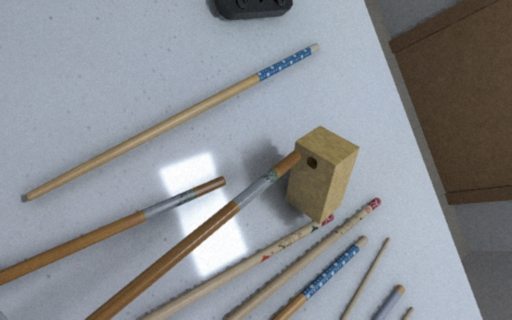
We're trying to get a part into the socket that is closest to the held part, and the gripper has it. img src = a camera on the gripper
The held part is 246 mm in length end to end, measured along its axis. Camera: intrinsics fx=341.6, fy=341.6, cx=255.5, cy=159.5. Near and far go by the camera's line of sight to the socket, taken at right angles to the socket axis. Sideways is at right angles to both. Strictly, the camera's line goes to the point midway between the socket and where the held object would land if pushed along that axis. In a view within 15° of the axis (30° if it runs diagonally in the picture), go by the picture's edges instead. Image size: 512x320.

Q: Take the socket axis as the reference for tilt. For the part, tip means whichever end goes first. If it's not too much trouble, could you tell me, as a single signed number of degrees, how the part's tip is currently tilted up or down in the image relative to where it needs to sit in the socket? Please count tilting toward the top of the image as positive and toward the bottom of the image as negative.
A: +4°
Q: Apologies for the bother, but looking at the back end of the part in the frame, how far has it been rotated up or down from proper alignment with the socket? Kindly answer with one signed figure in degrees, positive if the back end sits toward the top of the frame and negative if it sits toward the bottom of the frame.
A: -4°
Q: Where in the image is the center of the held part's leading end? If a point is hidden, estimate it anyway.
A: (297, 155)
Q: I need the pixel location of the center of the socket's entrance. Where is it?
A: (311, 162)
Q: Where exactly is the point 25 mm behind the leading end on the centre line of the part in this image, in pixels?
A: (271, 175)
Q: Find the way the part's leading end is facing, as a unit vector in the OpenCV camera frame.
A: [0.66, -0.49, 0.57]
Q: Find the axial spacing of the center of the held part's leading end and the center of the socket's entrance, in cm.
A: 0.7 cm
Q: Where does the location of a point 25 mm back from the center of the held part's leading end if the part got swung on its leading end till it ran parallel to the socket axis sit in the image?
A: (269, 173)
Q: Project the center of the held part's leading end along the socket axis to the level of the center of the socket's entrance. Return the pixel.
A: (303, 150)
